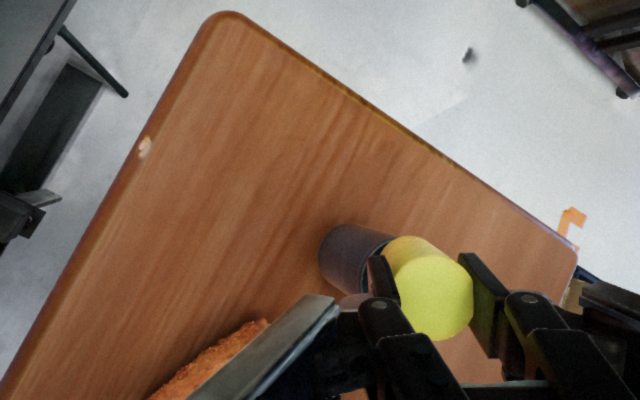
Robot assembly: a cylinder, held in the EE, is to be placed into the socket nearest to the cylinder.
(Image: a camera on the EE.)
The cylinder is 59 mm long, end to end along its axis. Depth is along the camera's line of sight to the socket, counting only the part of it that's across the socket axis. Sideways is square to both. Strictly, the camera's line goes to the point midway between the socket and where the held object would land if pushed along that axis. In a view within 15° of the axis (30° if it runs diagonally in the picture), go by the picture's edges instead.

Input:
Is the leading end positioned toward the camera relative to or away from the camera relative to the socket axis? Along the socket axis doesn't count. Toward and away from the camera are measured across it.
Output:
toward
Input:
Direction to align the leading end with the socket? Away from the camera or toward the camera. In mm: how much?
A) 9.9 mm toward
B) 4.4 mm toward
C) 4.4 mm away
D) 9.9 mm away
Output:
D
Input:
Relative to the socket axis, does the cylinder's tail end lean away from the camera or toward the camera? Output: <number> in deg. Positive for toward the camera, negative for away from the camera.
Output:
25
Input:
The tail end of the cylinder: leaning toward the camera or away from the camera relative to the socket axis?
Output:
toward
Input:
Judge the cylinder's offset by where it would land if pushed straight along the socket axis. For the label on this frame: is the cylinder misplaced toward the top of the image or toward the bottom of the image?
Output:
Top
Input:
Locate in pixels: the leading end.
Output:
[409, 266]
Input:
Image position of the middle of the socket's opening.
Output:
[397, 279]
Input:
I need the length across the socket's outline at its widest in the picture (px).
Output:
79 px
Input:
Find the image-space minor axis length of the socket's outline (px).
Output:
66 px
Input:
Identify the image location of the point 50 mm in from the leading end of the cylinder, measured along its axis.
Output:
[427, 291]
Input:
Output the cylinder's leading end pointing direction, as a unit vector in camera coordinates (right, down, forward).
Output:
[0.07, -0.03, 1.00]
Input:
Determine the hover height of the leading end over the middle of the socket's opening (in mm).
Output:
18.5 mm
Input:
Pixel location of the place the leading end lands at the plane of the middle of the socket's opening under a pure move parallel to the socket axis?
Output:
[389, 258]
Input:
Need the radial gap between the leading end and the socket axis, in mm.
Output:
12.8 mm
